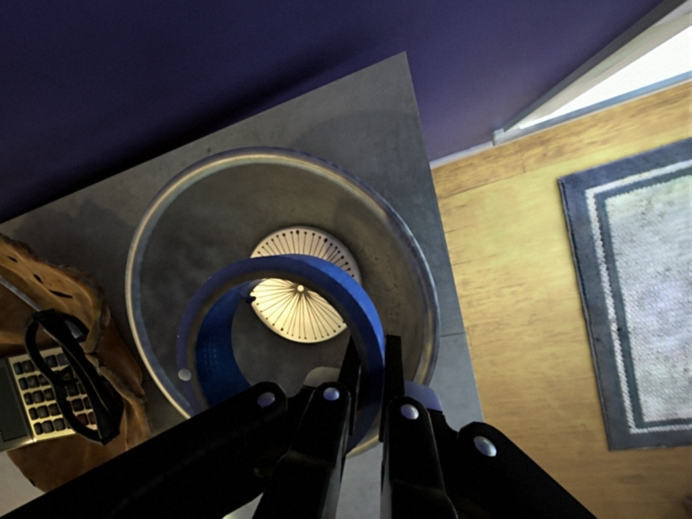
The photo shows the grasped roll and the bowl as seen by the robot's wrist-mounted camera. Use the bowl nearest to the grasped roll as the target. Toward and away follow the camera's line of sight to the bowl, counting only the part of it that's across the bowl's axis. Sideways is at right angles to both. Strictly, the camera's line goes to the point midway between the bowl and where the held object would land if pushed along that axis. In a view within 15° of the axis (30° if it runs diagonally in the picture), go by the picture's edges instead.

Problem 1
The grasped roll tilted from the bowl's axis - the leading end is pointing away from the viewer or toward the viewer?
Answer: away

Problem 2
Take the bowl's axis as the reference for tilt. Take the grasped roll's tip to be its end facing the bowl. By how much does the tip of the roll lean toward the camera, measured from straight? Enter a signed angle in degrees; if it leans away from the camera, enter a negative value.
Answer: -5°

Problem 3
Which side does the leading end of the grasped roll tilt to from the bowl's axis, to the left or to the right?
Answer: right
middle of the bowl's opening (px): [263, 326]
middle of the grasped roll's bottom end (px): [295, 341]
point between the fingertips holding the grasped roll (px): [374, 350]
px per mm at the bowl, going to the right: 1.7
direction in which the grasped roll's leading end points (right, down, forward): [0.17, -0.05, 0.98]
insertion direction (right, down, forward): [0.17, -0.17, 0.97]
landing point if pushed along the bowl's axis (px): [301, 333]
